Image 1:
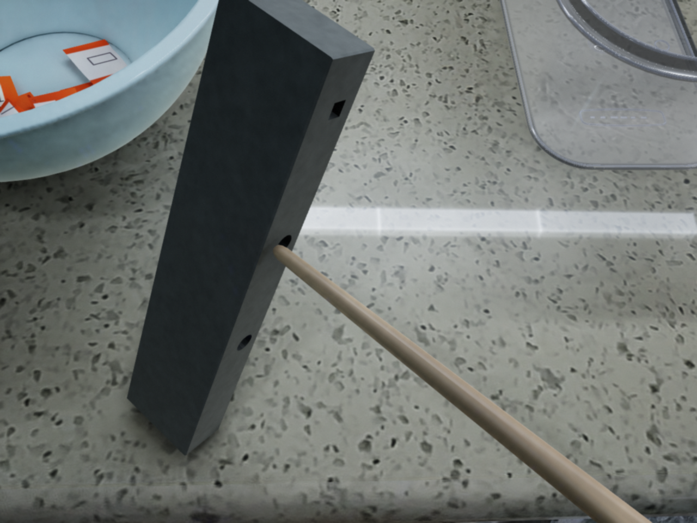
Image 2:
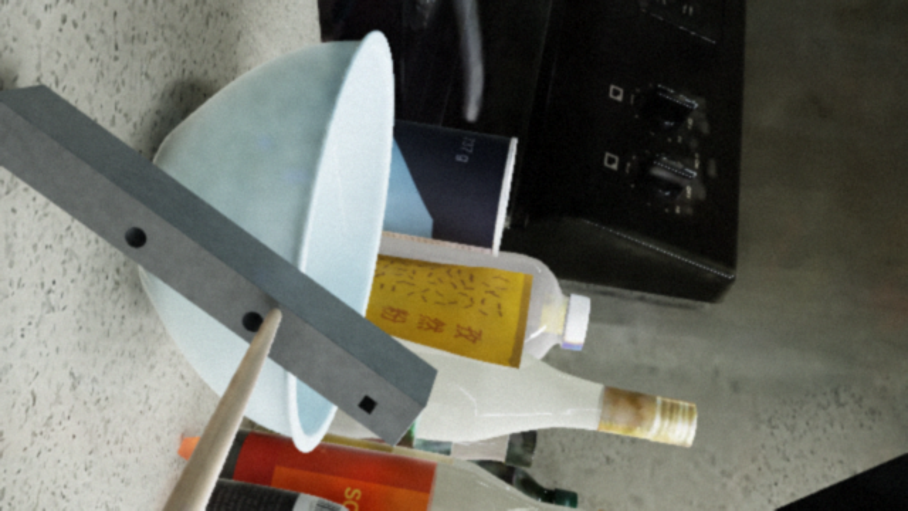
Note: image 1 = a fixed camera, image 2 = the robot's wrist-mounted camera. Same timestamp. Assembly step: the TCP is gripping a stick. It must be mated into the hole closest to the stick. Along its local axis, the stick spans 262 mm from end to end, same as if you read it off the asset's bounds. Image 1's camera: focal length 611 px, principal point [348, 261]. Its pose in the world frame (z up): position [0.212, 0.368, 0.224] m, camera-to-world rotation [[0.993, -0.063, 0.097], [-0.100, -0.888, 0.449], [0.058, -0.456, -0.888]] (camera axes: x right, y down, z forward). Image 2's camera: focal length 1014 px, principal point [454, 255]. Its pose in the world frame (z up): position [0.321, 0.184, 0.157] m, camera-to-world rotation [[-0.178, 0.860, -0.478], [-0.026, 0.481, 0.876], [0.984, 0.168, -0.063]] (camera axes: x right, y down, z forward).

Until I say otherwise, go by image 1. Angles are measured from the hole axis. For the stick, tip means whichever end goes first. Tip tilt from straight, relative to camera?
8° away from the camera.

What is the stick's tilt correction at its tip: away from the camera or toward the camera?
The tip needs 8° toward the camera.

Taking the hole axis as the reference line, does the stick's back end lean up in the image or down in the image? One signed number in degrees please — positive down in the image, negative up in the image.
-1

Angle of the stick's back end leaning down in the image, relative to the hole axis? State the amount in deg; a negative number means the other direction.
-1

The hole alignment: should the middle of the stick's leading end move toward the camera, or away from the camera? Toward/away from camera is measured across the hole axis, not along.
away

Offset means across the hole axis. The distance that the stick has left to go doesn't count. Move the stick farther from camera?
Yes
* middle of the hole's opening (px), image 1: [283, 244]
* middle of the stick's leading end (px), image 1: [275, 248]
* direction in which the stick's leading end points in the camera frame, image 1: [-0.74, -0.55, 0.39]
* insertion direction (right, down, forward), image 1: [-0.76, -0.60, 0.26]
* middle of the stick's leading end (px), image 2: [275, 312]
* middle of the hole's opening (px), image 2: [252, 321]
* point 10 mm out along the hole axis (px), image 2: [242, 333]
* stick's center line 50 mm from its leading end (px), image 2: [246, 376]
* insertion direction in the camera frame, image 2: [0.10, -0.24, 0.96]
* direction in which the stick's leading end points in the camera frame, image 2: [-0.04, -0.24, 0.97]
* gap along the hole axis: 2.0 mm
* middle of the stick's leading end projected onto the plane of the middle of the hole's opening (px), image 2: [277, 310]
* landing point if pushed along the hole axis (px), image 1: [269, 243]

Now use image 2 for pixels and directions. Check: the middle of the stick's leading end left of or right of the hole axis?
right

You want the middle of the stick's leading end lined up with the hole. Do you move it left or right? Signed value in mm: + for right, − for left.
-7.3
